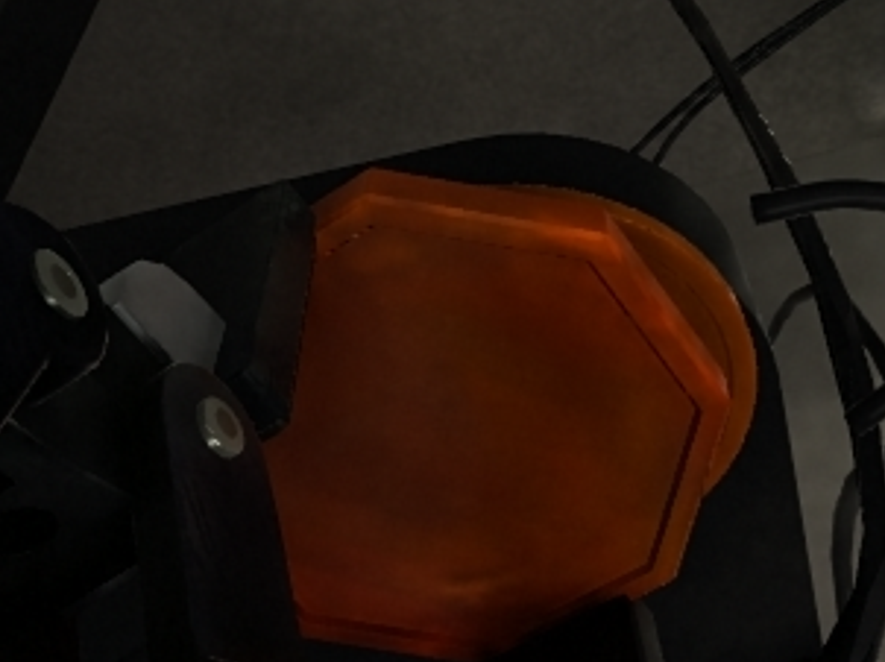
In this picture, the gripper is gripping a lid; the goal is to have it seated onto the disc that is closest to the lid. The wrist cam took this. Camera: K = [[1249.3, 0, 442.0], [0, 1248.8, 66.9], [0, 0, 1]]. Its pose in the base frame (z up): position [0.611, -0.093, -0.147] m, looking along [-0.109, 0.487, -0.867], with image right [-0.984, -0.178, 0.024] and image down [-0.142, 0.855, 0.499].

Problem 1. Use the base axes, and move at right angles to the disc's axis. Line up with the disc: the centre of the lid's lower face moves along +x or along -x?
-x
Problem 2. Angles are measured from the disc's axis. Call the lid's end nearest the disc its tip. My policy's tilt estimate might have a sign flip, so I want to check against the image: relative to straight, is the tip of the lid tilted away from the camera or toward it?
The tip is tilted away from the camera.
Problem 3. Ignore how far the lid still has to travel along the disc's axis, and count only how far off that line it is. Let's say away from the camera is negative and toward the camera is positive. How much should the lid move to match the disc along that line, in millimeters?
-8.0 mm
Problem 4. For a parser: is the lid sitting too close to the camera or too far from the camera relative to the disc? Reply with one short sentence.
It is too close to the camera.
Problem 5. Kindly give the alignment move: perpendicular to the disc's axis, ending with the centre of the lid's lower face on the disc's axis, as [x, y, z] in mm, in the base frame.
[-9.2, 6.1, 0.0]
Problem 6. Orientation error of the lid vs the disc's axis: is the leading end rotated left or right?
right
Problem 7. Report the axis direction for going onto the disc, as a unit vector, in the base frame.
[0.00, 0.00, -1.00]
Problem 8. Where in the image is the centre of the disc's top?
[499, 409]
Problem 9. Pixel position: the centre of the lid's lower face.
[438, 415]
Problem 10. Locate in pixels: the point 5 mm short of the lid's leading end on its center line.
[437, 443]
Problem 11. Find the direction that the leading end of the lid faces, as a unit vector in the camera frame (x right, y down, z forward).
[0.03, -0.39, 0.92]
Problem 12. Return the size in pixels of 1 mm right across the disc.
7.8
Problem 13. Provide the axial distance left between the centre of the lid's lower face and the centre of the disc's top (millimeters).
8.4 mm
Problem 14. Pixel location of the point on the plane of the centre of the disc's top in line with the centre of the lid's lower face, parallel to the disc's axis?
[437, 365]
